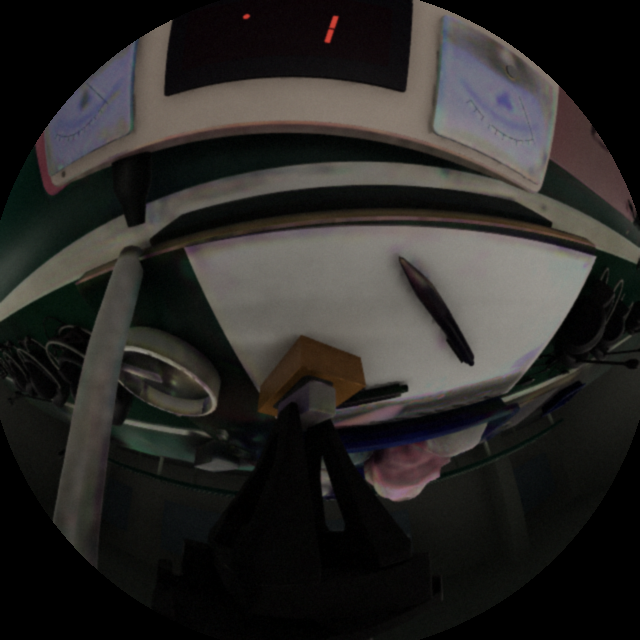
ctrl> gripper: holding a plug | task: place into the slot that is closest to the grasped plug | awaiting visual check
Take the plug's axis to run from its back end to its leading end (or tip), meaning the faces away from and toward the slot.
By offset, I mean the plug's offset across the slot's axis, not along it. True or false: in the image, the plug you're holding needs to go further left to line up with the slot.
True
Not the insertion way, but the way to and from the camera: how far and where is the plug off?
18.0 mm too close to the camera
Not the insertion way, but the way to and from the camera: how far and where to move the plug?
18.0 mm farther from the camera
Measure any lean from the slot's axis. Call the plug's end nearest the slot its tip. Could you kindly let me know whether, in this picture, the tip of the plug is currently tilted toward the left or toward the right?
The tip is tilted toward the right.
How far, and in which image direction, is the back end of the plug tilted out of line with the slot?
3° to the left
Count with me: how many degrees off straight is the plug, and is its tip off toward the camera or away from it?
5 degrees, toward the camera.
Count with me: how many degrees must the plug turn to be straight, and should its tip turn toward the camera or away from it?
5 degrees, away from the camera.
